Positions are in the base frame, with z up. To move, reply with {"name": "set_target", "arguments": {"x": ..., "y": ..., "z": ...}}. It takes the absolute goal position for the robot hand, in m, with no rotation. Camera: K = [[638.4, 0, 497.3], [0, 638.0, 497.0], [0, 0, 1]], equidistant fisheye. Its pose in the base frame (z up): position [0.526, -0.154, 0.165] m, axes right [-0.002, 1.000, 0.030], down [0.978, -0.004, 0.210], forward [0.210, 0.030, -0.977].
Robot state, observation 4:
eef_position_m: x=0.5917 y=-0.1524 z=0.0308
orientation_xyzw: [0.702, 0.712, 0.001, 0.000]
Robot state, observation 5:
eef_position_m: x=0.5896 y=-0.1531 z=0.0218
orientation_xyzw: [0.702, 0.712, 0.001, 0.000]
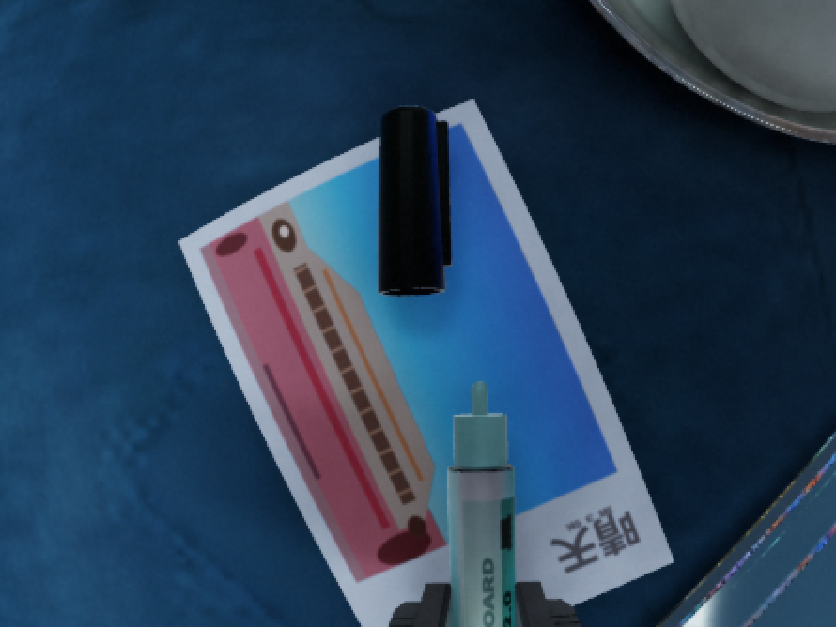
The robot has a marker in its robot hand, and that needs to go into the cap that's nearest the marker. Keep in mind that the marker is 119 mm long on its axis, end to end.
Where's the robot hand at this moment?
x=0.5896 y=-0.1531 z=0.0218
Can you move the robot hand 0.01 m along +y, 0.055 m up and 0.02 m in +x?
{"name": "set_target", "arguments": {"x": 0.6096, "y": -0.1431, "z": 0.0768}}
